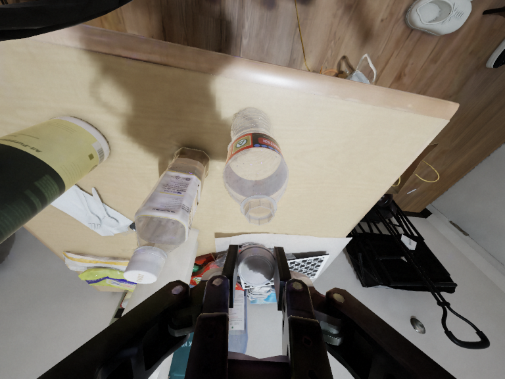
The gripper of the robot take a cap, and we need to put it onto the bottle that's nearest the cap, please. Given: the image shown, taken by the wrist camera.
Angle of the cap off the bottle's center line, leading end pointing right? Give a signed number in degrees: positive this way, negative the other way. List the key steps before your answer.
Leading end at (255, 261)
10 mm back along its center line: (255, 269)
If it were straight, that would be at (256, 275)
The difference has a component of 0.3 px left
At about 1.43 px/mm, that's 0.3 / 1.43 = 0.2 mm
Its back end leans asin(0.2 / 10) = 1° that way, so its leading end points right
So: +1
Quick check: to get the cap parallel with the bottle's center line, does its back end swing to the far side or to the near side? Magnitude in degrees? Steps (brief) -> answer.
If it were straight, the cap would be seen about 64° from end-on
It's seen about 32° from end-on
Its back end leans 64 - 32 = 32° to the near side, so its leading end points to the far side
So: far side, 32 deg
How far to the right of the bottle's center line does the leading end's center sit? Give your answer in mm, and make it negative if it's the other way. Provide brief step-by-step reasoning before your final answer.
Leading end at (255, 261), bottle at (259, 216)
Gap along the axis ≈ 27.0 mm
Pushed straight on, it lands at (254, 231)
Its miss has a component of 6.6 px left
Scale that way ≈ 1.19 px/mm
Offset = 6.6 / 1.19 = 5.5 mm
So: -5.5
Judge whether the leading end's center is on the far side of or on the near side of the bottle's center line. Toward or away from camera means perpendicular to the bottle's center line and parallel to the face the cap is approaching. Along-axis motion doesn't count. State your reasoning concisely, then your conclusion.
Leading end at (255, 261), bottle at (259, 216)
Gap along the axis ≈ 27.0 mm
Pushed straight on, it lands at (254, 231)
Its miss has a component of 14.5 px to the far side
Scale that way ≈ 0.75 px/mm
Offset = 14.5 / 0.75 = 19.3 mm
So: far side
